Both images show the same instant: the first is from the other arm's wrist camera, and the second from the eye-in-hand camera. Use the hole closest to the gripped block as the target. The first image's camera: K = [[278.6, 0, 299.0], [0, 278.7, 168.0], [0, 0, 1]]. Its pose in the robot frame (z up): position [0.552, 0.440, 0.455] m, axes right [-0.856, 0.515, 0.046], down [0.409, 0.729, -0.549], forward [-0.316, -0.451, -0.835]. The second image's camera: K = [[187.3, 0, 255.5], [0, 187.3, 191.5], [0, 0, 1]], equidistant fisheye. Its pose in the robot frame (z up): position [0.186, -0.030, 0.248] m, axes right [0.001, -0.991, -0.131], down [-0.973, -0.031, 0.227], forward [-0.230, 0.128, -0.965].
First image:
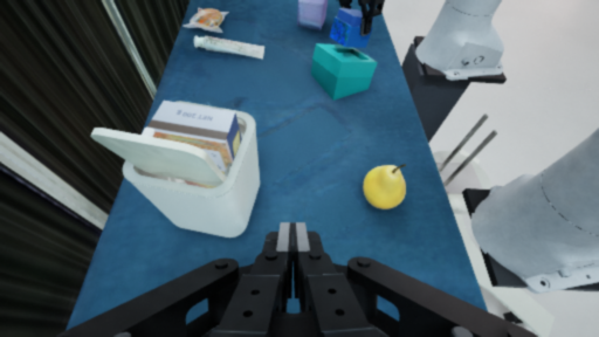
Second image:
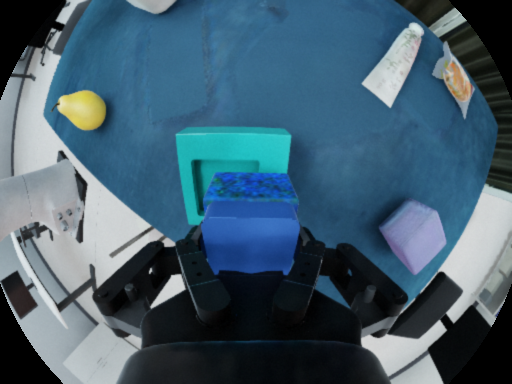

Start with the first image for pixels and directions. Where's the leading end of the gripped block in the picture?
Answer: [347, 42]
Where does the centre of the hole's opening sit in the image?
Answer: [350, 53]
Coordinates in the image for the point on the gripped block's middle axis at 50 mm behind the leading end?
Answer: [354, 18]
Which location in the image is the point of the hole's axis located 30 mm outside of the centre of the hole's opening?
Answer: [354, 40]
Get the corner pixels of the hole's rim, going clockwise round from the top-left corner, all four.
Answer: [330, 48], [352, 48], [369, 59], [347, 59]
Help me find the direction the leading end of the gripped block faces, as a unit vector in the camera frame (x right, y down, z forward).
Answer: [-0.20, 0.74, 0.64]
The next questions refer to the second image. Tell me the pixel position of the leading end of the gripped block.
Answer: [250, 204]
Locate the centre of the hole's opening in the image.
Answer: [225, 190]
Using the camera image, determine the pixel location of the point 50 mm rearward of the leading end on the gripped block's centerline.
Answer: [250, 242]
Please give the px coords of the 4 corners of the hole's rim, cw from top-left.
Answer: [190, 159], [260, 160], [256, 217], [197, 215]
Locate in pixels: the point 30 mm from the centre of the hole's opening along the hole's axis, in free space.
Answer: [221, 207]
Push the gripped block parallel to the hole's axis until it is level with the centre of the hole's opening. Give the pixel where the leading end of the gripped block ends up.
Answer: [250, 195]
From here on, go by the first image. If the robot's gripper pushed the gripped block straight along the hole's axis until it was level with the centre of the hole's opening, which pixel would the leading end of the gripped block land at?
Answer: [345, 49]
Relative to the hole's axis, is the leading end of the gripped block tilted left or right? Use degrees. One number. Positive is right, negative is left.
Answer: 0.0
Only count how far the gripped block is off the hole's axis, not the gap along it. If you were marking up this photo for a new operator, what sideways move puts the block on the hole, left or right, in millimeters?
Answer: Right, 13.4 mm
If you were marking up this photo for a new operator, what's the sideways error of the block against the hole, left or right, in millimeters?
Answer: Left, 13.4 mm
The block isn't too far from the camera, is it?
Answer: Yes, it is.
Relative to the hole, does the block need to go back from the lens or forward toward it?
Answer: Forward toward the lens, 21.4 mm.
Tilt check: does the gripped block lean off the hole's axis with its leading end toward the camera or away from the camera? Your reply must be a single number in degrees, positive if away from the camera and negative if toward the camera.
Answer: +1.1
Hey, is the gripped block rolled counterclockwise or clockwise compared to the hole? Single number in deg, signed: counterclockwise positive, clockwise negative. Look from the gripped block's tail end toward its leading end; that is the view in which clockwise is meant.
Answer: +0.8
